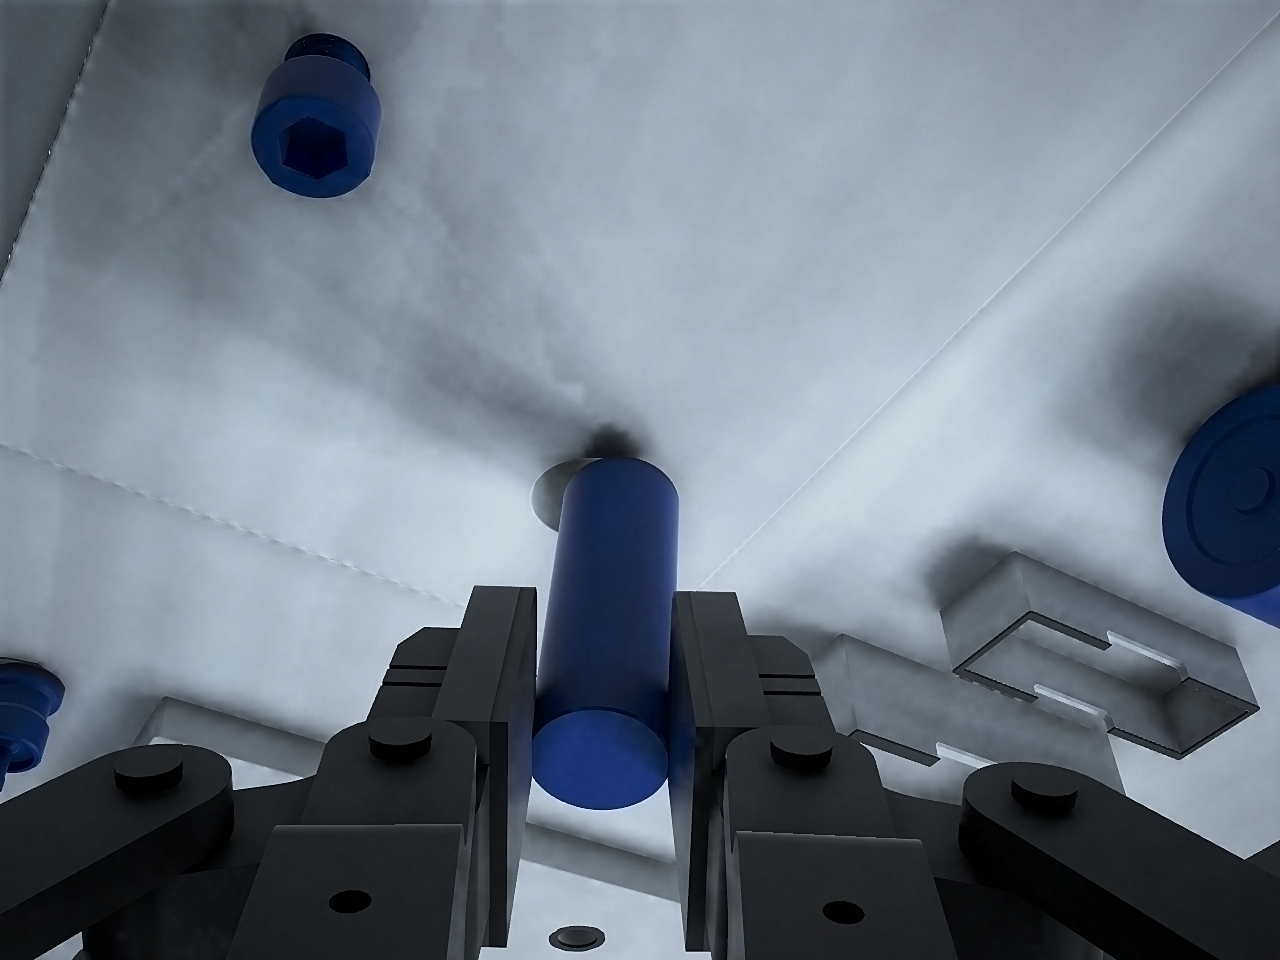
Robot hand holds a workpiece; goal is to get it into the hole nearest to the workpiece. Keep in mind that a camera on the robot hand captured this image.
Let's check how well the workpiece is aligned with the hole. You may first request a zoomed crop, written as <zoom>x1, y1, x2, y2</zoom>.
<zoom>320, 240, 1030, 950</zoom>
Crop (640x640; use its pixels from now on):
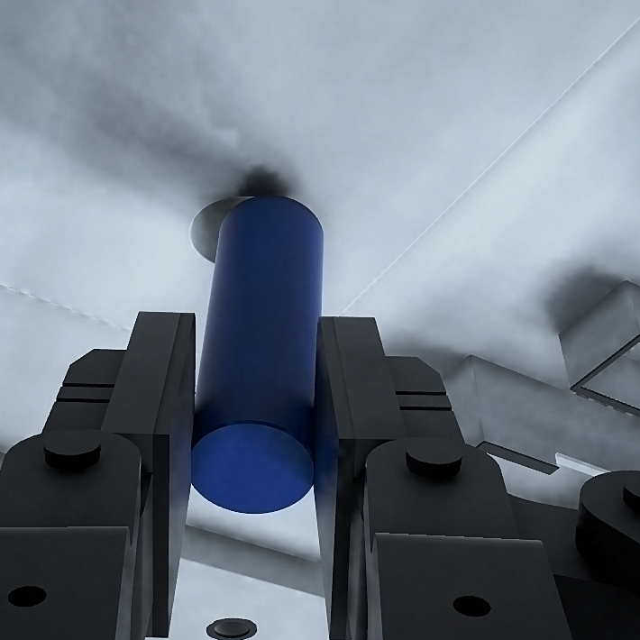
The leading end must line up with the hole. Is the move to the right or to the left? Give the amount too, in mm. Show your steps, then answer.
Leading end at [271, 236], hole at [244, 234]
Gap along the axis ≈ 4.9 mm
Pushed straight in, it lands at [271, 213]
Its miss has a component of 27.2 px to the right
Scale that way ≈ 6.38 px/mm
Offset = 27.2 / 6.38 = 4.3 mm
Answer: 4.3 mm left
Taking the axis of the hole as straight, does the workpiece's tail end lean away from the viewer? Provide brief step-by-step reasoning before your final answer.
Leading end at [271, 236]
30 mm back along its center line: [260, 366]
If it were straight, that would be at [276, 397]
The difference has a component of 27.1 px toward the viewer
At about 4.41 px/mm, that's 27.1 / 4.41 = 6.1 mm
Its tail end leans asin(6.1 / 30) = 12° that way, so its leading end points away from the viewer
Answer: No
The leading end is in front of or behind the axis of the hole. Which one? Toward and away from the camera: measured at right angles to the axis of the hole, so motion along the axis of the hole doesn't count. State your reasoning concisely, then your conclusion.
Leading end at [271, 236], hole at [244, 234]
Gap along the axis ≈ 4.9 mm
Pushed straight in, it lands at [271, 213]
Its miss has a component of 20.5 px toward the viewer
Scale that way ≈ 4.37 px/mm
Offset = 20.5 / 4.37 = 4.7 mm
Answer: In front
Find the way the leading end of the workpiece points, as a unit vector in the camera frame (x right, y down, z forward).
[0.04, -0.57, 0.82]
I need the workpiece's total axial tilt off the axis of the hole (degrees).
13
